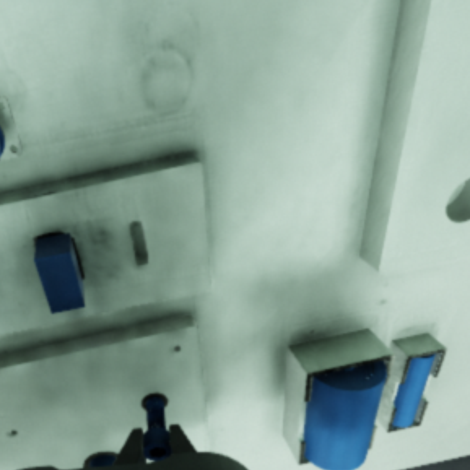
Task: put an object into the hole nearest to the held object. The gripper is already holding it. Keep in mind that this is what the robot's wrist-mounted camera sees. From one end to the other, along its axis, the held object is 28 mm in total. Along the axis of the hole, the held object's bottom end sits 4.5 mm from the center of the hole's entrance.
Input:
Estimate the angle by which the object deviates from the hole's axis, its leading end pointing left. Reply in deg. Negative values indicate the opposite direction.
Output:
-7
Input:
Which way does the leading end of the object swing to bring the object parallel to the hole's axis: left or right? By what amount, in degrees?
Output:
7° left
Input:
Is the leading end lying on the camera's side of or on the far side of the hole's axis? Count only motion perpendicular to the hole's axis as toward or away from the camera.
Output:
camera's side
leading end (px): x=155, y=402
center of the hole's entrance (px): x=154, y=402
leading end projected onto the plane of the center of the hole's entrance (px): x=153, y=395
